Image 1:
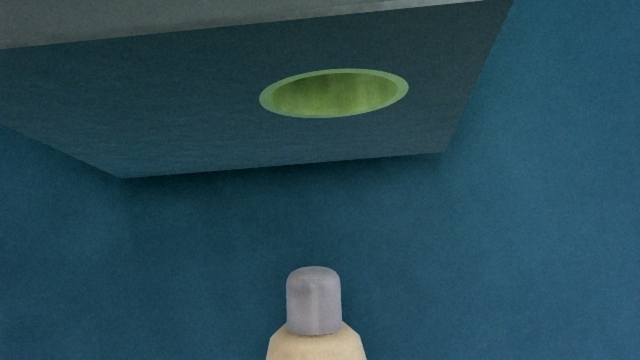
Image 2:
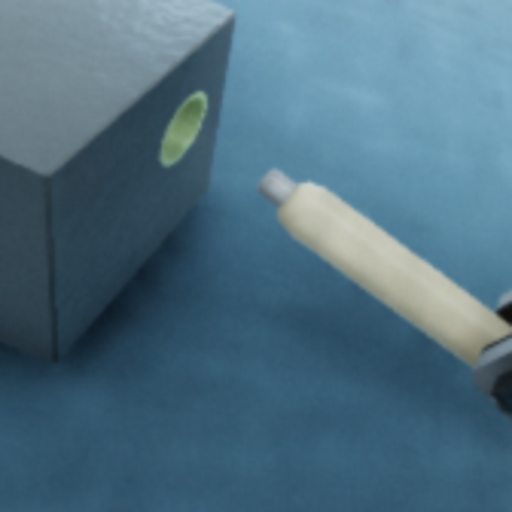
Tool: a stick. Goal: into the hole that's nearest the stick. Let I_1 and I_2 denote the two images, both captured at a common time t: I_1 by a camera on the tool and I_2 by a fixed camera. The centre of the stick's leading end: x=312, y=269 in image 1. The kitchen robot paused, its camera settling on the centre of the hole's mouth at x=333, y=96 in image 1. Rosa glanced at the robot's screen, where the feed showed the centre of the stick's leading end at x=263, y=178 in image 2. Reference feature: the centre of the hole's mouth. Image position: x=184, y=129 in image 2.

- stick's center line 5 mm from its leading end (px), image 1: x=314, y=312
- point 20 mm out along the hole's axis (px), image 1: x=345, y=262
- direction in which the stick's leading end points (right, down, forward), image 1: [-0.03, -1.00, -0.06]
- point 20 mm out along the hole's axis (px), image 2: x=268, y=168
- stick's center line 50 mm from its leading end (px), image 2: x=444, y=310
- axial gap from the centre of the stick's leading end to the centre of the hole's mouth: 20.5 mm
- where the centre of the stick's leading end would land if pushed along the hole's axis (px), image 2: x=174, y=137
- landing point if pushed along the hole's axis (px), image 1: x=302, y=97
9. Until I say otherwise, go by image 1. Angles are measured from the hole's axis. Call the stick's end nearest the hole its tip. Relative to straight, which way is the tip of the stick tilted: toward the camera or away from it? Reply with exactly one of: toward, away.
toward
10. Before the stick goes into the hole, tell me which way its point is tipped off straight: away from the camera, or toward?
Toward
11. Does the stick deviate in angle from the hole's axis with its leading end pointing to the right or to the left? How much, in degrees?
right, 2°
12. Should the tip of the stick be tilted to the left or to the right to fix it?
The tip should be tilted to the left.
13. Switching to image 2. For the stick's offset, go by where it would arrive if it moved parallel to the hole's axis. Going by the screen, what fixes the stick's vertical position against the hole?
Bring it higher
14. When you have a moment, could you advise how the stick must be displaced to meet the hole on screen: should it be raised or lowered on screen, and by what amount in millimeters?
Raised, 2.4 mm
